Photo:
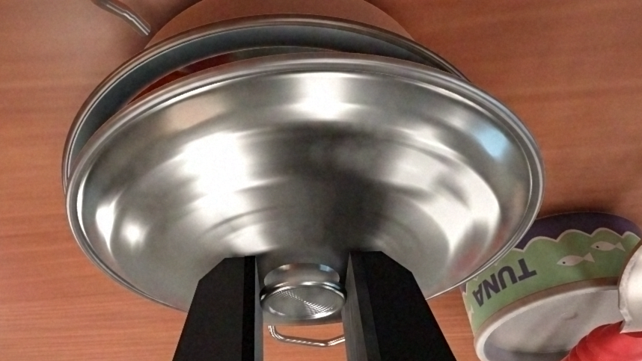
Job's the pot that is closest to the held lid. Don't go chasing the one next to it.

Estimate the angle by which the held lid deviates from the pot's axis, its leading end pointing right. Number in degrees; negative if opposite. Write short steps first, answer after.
Leading end at (298, 229)
10 mm back along its center line: (301, 271)
If it were straight, that would be at (300, 268)
The difference has a component of 0.8 px right
At about 4.93 px/mm, that's 0.8 / 4.93 = 0.2 mm
Its tail end leans asin(0.2 / 10) = 1° that way, so its leading end points left
So: -1
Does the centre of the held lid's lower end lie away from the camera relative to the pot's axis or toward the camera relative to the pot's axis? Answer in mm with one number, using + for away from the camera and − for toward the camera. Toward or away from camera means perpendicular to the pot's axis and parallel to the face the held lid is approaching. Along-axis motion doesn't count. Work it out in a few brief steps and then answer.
Leading end at (298, 229), pot at (280, 219)
Gap along the axis ≈ 7.8 mm
Pushed straight on, it lands at (297, 203)
Its miss has a component of 15.4 px toward the camera
Scale that way ≈ 2.85 px/mm
Offset = 15.4 / 2.85 = 5.4 mm
So: -5.4
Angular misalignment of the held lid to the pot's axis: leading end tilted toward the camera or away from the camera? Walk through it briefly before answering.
If it were straight, the held lid would be seen about 51° from end-on
It's seen about 58° from end-on
Its tail end leans 58 - 51 = 7° away from the camera, so its leading end points toward the camera
So: Toward
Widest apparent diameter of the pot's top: 447 px
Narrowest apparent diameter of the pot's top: 303 px
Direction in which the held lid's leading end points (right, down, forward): [-0.01, -0.83, 0.56]
